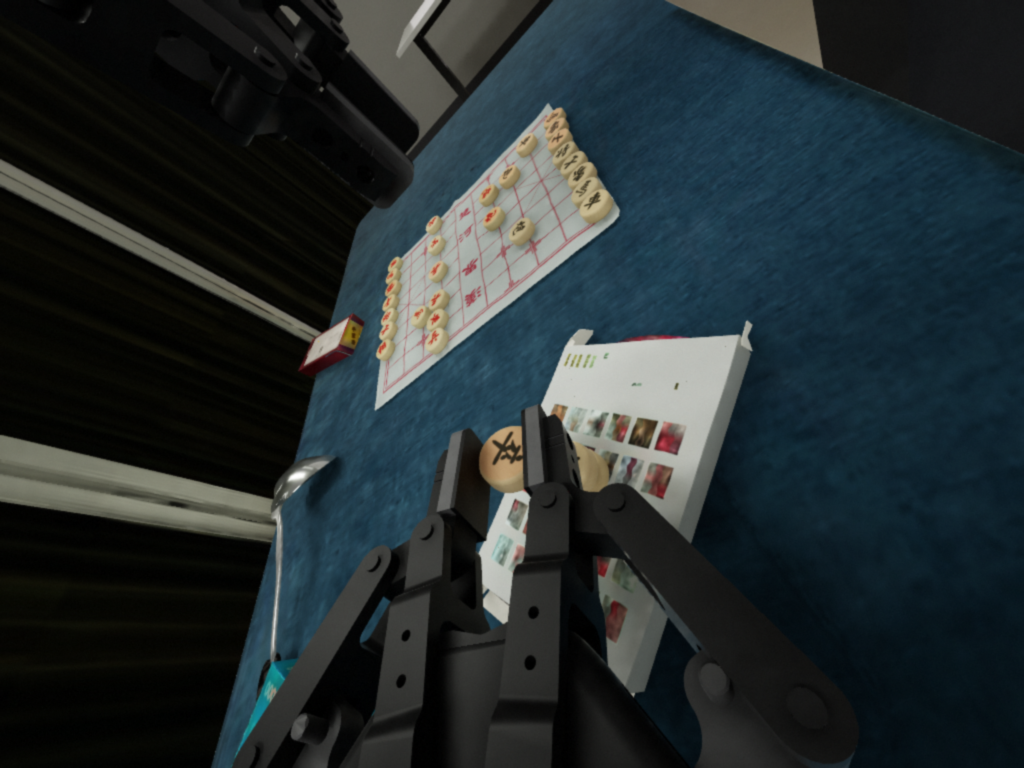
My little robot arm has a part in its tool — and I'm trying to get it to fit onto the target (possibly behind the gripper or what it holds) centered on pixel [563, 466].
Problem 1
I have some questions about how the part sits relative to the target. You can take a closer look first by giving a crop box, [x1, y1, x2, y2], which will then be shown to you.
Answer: [450, 430, 630, 610]
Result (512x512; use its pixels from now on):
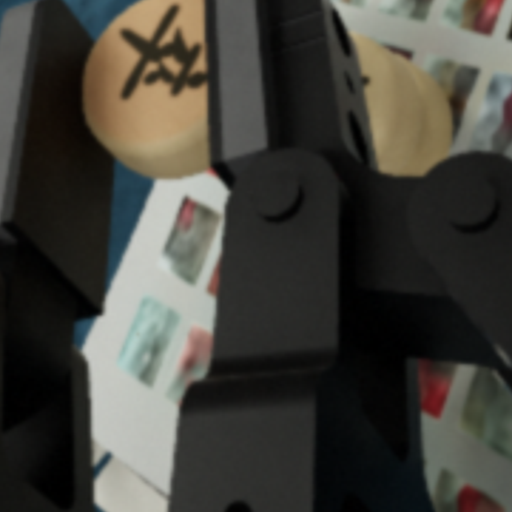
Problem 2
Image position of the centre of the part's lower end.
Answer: [190, 98]
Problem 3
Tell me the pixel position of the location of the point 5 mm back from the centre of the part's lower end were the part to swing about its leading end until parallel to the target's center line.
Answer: [166, 87]
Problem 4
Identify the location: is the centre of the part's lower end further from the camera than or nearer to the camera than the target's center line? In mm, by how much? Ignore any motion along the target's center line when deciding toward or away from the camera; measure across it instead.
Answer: 2.0 mm nearer
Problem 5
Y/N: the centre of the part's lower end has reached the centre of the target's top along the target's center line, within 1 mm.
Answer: no
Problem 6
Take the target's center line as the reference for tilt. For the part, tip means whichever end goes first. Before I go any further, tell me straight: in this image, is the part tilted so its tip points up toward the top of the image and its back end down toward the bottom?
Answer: No
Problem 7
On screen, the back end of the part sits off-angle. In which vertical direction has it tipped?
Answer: Up
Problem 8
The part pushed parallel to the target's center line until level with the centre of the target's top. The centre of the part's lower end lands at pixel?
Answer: [311, 154]
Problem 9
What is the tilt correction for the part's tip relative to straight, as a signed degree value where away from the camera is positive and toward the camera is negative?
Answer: -7°
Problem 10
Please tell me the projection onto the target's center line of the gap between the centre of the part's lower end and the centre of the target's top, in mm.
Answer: 29.5
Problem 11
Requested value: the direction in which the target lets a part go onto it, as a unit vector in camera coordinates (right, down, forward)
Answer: [0.65, 0.43, 0.63]
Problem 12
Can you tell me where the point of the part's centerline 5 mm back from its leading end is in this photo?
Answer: [174, 80]
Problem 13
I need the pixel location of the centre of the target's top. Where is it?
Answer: [323, 104]
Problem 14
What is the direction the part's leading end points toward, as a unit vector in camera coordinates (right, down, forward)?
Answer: [0.43, 0.62, 0.66]
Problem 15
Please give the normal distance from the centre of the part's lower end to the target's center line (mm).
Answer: 8.0
